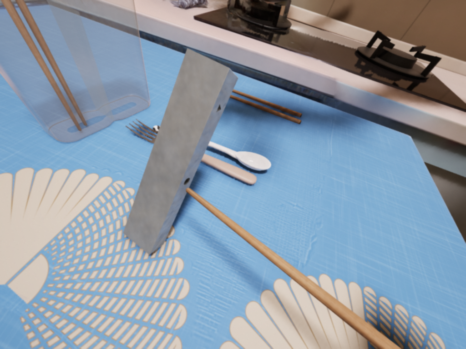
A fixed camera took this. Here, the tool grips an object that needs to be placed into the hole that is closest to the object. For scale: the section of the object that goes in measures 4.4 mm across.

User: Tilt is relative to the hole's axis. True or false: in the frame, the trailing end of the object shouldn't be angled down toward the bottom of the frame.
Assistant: True

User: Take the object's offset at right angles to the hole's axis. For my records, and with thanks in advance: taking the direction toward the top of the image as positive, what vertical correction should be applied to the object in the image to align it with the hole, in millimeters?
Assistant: +4.7 mm

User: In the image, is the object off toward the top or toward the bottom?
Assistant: Bottom

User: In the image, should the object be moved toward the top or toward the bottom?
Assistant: Top

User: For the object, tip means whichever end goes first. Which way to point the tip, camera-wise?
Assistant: Toward the camera.

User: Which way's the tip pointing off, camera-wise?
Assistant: Away from the camera.

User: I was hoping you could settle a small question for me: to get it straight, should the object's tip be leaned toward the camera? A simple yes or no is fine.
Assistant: Yes
